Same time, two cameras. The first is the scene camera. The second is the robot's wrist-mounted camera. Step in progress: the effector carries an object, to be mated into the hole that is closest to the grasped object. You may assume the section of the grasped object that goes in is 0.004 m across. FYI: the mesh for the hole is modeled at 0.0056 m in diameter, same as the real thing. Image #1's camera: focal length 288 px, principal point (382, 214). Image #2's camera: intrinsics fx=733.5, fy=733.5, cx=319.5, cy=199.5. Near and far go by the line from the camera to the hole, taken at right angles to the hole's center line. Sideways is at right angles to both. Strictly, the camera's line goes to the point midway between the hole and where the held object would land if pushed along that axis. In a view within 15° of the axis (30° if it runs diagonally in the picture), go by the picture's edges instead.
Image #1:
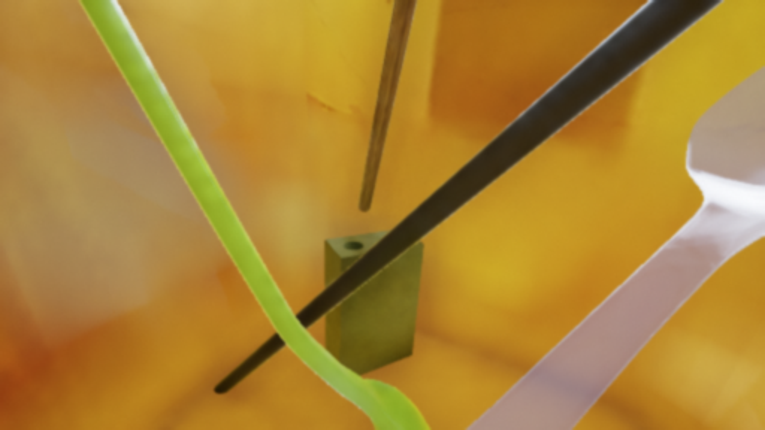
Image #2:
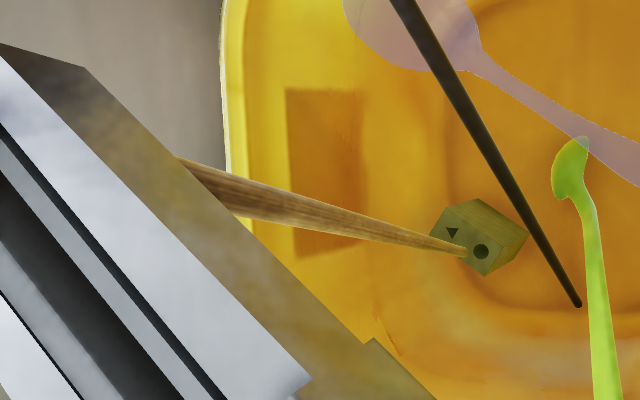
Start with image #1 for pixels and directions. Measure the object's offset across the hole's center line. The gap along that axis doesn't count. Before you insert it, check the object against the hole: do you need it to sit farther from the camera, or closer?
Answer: Closer

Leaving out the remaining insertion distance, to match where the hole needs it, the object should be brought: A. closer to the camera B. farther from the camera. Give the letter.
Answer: A

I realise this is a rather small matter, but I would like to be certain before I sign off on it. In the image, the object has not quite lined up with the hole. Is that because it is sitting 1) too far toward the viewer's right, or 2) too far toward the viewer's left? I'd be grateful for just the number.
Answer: 1

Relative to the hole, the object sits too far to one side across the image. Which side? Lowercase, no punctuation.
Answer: right

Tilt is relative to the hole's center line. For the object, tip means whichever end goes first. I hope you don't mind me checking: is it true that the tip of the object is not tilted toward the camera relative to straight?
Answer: Yes

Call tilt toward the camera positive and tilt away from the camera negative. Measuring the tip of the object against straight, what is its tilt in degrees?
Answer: -10°

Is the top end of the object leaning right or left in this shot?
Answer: Right.
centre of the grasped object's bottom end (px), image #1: (363, 211)
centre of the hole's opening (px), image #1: (353, 245)
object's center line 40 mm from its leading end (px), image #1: (397, 43)
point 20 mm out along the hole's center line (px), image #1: (355, 172)
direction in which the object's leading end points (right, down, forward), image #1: [-0.21, 0.87, 0.45]
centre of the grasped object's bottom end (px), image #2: (464, 252)
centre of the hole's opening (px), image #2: (480, 251)
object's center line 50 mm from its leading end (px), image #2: (421, 241)
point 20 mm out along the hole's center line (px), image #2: (462, 260)
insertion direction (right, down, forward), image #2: [0.49, -0.09, 0.87]
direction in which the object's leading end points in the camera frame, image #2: [0.42, 0.13, 0.90]
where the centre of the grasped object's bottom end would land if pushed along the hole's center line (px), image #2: (472, 248)
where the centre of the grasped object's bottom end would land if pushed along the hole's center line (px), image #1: (362, 242)

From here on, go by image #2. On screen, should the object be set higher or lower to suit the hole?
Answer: lower

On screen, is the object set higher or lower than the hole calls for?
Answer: higher
